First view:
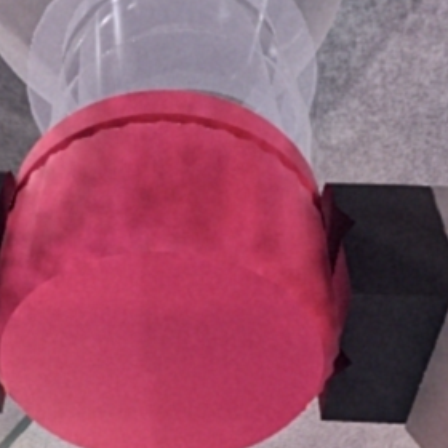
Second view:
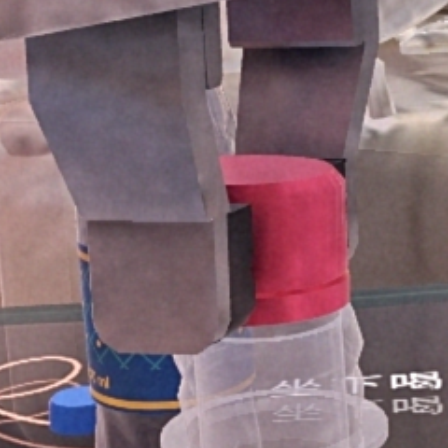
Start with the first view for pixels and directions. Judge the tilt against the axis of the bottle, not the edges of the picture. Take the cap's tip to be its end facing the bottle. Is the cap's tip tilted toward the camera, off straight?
No.
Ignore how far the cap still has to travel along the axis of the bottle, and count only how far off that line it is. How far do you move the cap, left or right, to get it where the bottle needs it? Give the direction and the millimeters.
2.0 mm right
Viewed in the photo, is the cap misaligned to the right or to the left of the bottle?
Left
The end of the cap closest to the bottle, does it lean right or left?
It leans right.
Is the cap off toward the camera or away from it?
away
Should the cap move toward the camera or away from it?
toward
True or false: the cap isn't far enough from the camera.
False
